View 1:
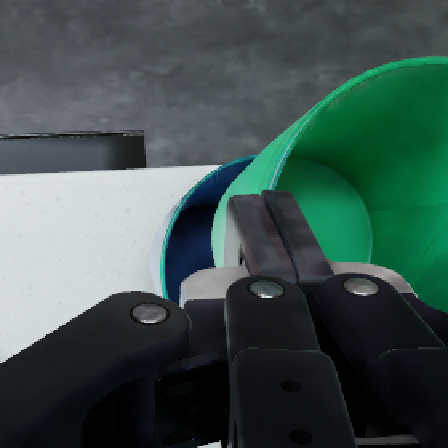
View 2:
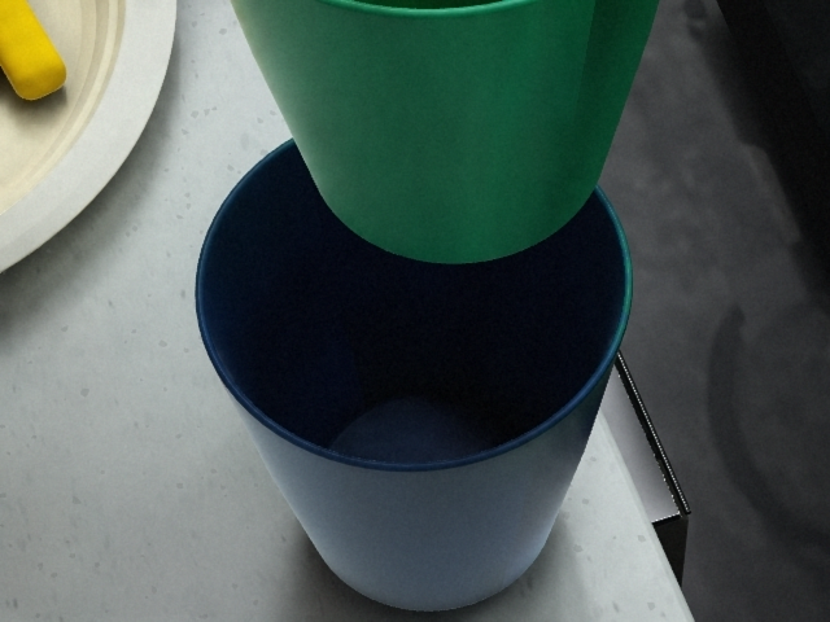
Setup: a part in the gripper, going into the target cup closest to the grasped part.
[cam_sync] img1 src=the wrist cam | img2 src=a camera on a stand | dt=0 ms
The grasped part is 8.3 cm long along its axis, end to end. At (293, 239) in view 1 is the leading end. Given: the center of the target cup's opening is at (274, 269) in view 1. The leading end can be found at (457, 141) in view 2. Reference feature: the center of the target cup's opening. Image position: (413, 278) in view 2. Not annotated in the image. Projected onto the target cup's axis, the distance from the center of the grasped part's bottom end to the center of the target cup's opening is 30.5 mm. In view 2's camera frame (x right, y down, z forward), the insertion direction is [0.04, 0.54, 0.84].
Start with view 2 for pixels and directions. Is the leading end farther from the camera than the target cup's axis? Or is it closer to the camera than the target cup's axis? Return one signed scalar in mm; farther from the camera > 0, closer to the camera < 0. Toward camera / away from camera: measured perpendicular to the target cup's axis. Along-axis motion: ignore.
+7.4

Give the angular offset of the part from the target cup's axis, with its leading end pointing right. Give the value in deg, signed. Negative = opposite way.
+0.3
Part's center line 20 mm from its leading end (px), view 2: (453, 70)
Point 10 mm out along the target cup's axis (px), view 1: (285, 270)
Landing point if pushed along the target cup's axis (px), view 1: (259, 237)
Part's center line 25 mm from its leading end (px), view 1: (327, 241)
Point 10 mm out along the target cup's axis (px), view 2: (410, 247)

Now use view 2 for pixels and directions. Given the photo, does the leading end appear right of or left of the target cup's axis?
Right

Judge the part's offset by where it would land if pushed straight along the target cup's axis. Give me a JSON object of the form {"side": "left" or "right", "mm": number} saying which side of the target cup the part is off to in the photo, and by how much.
{"side": "right", "mm": 9.3}
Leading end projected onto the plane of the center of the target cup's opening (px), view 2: (462, 240)
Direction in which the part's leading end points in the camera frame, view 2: [0.05, 0.54, 0.84]
